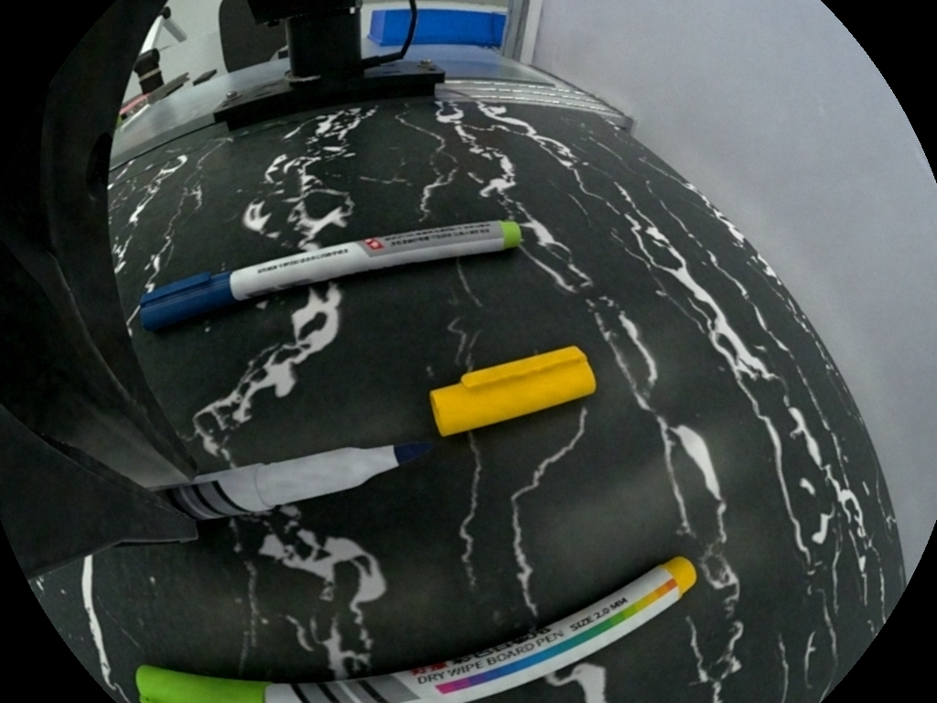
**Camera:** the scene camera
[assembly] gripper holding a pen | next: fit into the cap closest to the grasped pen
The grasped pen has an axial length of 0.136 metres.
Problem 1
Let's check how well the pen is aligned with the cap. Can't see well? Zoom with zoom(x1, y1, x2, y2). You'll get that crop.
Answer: zoom(240, 310, 490, 560)
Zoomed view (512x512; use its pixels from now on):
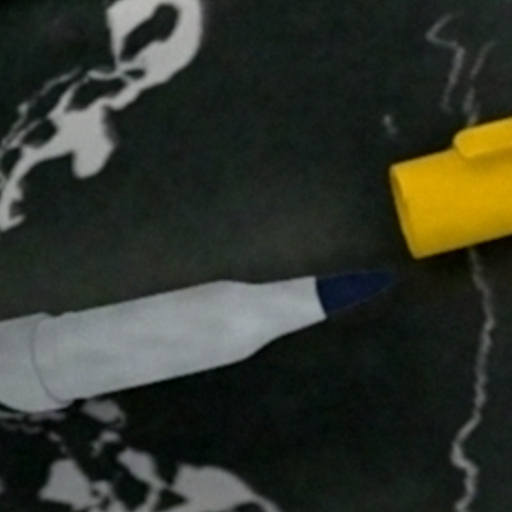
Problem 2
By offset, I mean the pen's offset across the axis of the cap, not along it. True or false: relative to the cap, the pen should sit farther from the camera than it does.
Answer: True
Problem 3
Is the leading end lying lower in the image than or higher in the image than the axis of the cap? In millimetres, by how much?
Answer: Lower, 6.3 mm
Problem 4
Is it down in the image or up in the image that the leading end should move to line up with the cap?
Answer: Up
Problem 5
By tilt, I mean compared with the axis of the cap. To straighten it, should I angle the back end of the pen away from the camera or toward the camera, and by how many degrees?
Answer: Toward the camera, 4 degrees
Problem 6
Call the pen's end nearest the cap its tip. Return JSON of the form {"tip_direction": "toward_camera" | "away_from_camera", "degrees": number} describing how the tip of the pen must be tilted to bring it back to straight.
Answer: {"tip_direction": "away_from_camera", "degrees": 4}
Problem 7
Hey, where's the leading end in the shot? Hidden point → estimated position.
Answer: (394, 276)
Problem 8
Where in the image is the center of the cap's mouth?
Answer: (402, 212)
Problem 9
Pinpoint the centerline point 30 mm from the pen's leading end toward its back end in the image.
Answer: (111, 348)
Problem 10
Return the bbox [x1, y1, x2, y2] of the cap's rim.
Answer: [391, 172, 414, 252]
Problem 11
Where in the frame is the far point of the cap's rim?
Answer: (399, 214)
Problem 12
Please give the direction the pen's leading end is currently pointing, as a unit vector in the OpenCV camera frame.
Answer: [0.95, -0.26, 0.17]
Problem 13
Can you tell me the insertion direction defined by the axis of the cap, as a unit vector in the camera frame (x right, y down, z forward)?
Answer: [0.95, -0.22, 0.24]
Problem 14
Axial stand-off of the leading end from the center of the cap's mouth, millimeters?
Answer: 3.6 mm
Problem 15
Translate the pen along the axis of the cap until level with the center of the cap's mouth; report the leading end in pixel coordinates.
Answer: (430, 266)
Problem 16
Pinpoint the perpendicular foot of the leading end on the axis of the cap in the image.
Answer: (371, 220)
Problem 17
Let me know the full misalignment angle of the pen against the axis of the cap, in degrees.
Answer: 5°
